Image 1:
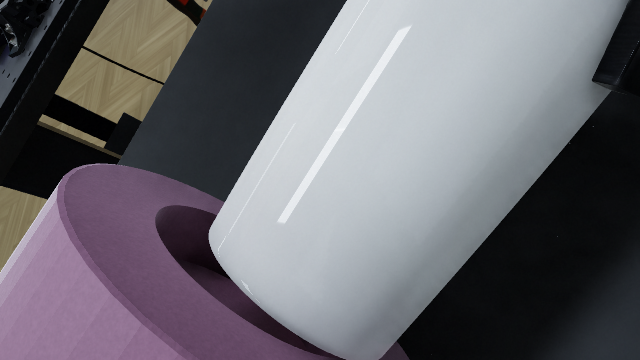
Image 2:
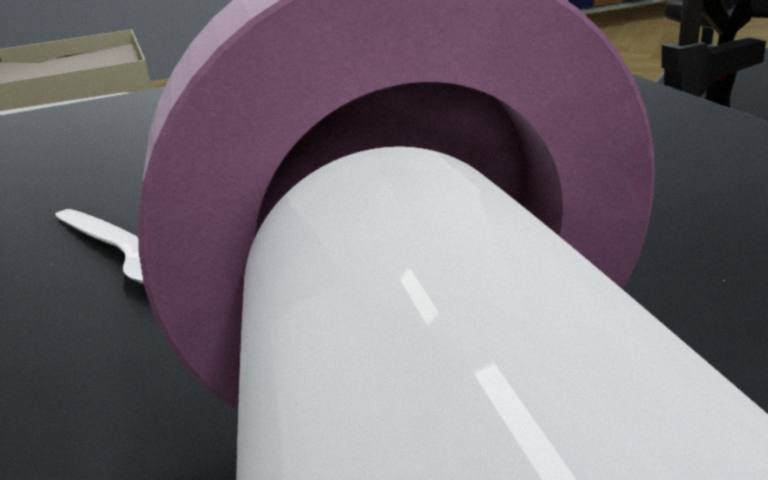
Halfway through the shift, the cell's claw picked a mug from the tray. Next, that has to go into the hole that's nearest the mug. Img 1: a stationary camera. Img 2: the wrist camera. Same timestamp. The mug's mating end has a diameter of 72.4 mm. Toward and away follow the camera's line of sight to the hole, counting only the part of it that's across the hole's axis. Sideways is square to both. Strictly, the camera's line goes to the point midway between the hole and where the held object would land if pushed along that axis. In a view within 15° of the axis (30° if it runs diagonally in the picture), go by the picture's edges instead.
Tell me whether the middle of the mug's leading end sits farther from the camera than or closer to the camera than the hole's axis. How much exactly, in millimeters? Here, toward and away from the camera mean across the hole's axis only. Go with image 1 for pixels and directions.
farther, 1.0 mm

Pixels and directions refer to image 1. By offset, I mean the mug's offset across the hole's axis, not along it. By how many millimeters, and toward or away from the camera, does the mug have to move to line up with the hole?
1.0 mm toward the camera.

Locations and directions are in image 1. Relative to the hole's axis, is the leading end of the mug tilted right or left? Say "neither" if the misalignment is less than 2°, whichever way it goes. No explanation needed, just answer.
neither

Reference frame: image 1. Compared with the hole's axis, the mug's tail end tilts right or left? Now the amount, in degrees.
right, 1°

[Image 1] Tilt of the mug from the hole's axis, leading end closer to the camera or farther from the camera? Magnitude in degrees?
0°
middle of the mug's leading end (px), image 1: (295, 287)
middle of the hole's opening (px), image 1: (263, 272)
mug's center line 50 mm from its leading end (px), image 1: (383, 165)
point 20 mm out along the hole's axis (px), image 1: (297, 222)
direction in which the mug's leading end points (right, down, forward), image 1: [-0.58, 0.81, 0.04]
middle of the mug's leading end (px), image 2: (385, 277)
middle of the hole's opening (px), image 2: (415, 240)
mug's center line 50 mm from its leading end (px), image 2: (446, 410)
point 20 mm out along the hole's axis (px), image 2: (440, 280)
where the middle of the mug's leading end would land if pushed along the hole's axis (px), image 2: (384, 274)
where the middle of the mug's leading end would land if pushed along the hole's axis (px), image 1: (292, 291)
